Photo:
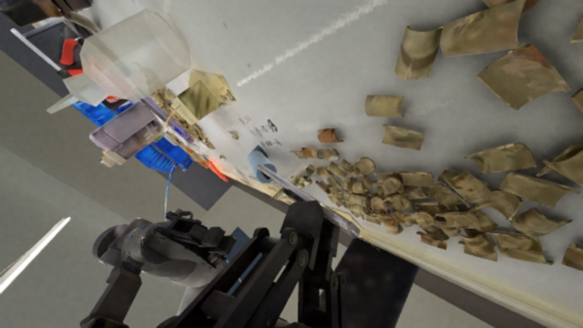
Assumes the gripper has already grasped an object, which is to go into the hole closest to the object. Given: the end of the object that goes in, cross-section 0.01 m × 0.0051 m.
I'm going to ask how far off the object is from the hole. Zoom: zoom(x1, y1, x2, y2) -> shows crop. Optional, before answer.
zoom(210, 110, 310, 210)
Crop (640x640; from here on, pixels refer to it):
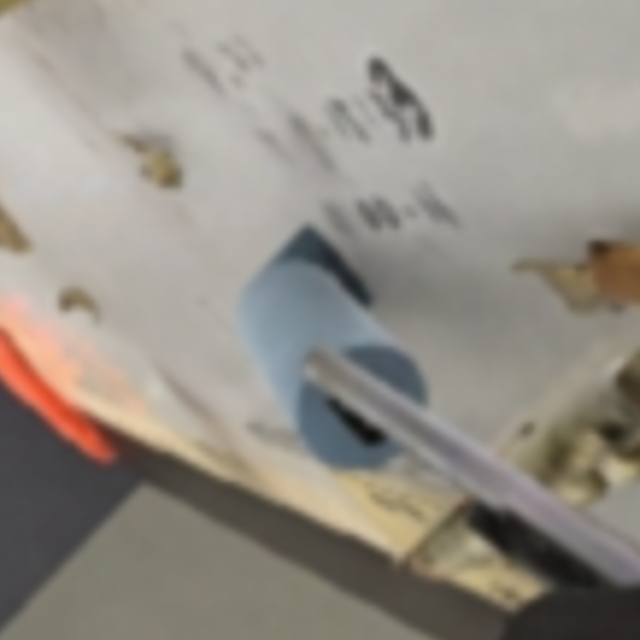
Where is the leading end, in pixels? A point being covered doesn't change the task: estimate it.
(332, 374)
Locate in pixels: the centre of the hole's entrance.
(363, 409)
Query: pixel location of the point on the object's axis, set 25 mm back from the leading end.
(407, 426)
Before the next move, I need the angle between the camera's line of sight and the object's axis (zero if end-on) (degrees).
27 deg
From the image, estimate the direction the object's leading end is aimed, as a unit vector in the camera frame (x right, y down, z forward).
[-0.51, -0.24, 0.83]
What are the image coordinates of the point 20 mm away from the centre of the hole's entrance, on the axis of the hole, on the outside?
(402, 461)
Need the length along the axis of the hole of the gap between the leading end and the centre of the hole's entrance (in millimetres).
2.7 mm
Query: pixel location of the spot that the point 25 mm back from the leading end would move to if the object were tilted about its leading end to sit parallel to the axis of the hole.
(380, 439)
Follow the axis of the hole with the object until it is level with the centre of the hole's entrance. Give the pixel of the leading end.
(327, 368)
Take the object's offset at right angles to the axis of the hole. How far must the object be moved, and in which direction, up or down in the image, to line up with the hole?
7.1 mm down
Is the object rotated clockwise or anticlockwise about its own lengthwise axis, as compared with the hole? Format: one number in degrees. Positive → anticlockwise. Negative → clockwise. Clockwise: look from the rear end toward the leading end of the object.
8
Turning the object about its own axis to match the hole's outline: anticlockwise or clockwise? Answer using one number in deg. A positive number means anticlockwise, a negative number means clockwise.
-8
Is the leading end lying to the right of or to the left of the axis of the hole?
Left
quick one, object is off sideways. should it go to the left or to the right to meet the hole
to the right
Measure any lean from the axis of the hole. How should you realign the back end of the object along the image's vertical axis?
Tilt it down
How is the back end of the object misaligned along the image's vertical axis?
Tilted up
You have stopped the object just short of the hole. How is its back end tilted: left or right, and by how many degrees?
Right, 8°
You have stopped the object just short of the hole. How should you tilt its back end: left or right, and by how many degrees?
Left, 8°
